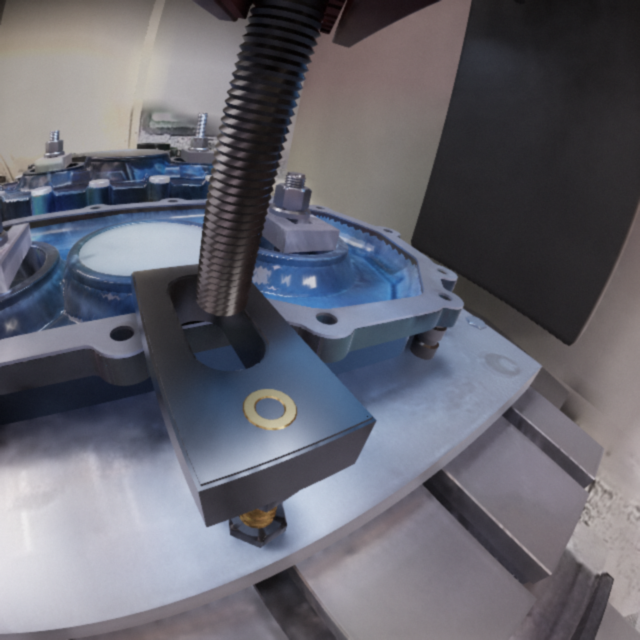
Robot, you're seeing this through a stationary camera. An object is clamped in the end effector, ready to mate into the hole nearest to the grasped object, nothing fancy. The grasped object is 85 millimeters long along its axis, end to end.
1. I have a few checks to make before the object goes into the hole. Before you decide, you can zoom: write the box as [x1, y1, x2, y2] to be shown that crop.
[20, 20, 390, 390]
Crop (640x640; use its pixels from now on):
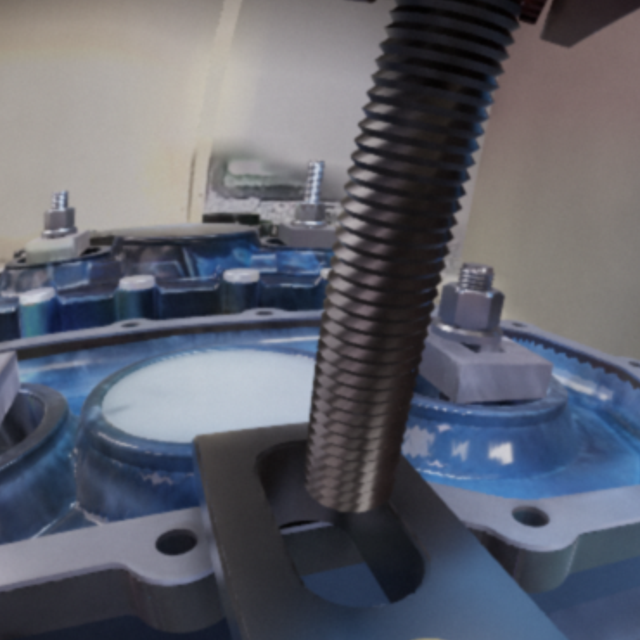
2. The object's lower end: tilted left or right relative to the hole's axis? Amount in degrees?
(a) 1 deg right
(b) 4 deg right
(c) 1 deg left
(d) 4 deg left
d
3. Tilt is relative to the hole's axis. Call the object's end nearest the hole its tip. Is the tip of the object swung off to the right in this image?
No.
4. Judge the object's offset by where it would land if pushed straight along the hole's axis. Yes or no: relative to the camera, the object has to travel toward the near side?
Yes
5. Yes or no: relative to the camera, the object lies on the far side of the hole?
Yes
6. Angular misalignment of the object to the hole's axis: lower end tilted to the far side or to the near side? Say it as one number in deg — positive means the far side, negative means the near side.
10
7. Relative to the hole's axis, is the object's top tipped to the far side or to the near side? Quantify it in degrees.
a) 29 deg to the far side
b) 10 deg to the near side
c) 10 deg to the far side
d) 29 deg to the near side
b
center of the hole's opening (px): (331, 508)
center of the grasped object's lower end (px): (348, 480)
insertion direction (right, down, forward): [-0.19, 0.83, 0.52]
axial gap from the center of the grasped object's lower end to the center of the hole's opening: 4.5 mm
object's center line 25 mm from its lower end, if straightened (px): (360, 330)
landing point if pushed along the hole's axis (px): (347, 504)
